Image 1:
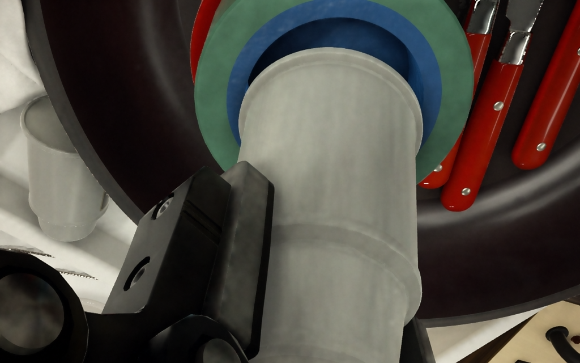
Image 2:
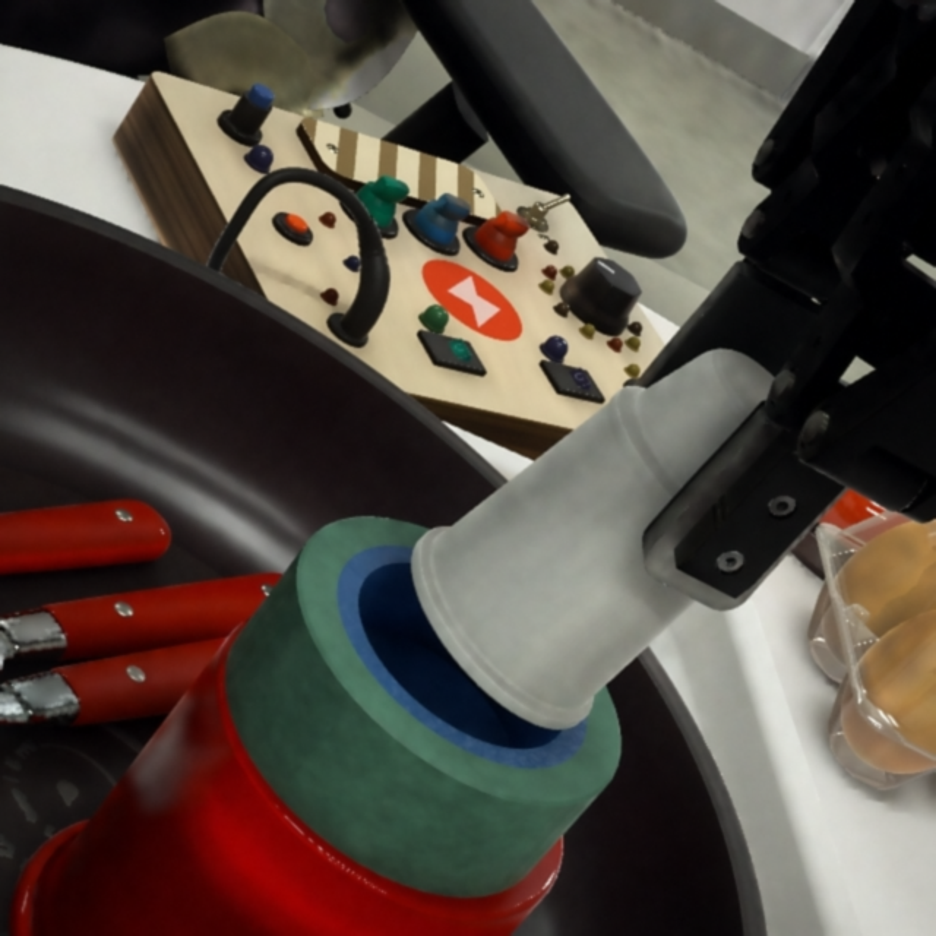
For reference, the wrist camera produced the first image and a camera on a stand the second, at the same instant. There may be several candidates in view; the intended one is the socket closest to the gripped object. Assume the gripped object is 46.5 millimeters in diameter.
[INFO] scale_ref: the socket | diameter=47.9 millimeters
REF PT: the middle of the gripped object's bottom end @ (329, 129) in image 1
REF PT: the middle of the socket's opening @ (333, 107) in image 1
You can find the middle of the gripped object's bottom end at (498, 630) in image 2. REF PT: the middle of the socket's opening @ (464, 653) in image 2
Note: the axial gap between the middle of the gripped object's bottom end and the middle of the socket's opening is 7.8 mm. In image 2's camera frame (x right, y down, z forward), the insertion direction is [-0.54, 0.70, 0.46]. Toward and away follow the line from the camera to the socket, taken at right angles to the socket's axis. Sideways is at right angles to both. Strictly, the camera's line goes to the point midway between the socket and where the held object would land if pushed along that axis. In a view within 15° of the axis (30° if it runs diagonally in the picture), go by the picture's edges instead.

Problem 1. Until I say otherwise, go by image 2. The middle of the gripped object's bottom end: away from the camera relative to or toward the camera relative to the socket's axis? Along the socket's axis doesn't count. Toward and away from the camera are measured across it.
away
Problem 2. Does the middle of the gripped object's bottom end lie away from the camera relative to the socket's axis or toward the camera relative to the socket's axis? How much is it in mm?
away, 2 mm
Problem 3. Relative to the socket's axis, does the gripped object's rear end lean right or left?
right
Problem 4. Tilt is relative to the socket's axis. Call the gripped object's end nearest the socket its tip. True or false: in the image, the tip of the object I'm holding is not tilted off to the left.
False
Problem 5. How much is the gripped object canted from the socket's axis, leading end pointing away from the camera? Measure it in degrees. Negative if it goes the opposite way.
-5
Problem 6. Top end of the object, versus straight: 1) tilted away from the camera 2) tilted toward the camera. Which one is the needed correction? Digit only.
2
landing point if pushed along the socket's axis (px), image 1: (326, 114)
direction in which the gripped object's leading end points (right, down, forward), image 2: [-0.69, 0.61, 0.39]
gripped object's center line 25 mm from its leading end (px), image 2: (591, 552)
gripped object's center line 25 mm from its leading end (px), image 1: (323, 196)
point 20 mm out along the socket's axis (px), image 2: (521, 582)
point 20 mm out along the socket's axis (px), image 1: (341, 145)
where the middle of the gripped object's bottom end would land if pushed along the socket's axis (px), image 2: (476, 657)
